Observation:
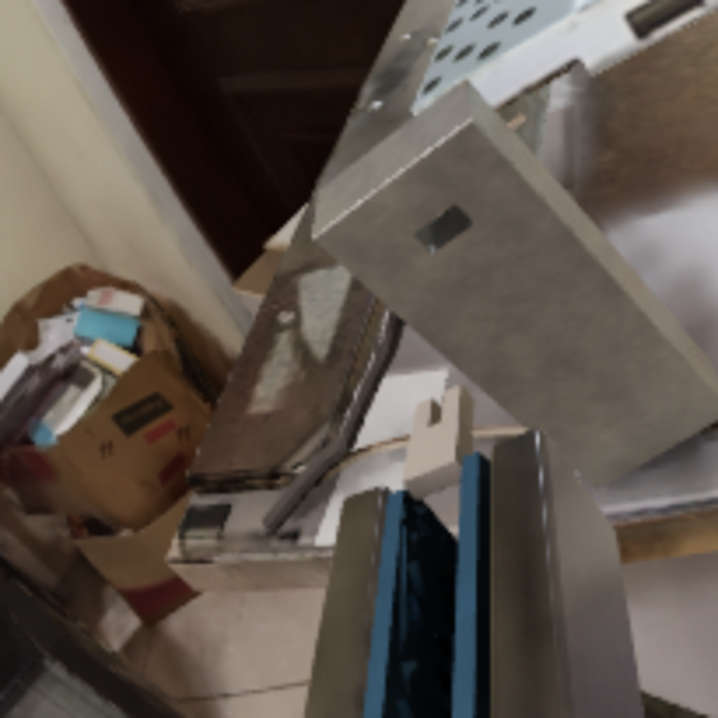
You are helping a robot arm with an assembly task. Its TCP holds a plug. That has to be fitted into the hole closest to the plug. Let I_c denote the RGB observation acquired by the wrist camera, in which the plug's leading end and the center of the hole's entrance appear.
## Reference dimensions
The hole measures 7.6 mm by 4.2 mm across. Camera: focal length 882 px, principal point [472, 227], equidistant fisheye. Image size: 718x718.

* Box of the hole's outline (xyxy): [412, 203, 475, 253]
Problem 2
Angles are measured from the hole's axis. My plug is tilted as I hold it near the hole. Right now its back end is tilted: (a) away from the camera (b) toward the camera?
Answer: b
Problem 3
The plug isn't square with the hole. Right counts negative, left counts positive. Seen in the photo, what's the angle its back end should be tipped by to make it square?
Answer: -6°
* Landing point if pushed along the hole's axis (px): [437, 261]
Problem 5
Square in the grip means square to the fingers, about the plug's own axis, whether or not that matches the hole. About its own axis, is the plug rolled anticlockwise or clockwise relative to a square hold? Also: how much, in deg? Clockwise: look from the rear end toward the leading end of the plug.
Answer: Anticlockwise, 3 degrees
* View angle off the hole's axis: 33 degrees
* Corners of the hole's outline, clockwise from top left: [412, 234], [455, 203], [475, 223], [432, 253]
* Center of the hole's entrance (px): [443, 229]
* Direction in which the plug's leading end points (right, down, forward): [0.05, -0.44, 0.90]
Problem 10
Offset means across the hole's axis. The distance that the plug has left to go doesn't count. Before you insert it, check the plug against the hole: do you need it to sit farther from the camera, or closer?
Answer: Closer
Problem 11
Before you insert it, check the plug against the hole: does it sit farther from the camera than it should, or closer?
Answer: Farther
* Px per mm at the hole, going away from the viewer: 6.2
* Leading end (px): [445, 403]
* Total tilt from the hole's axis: 9 degrees
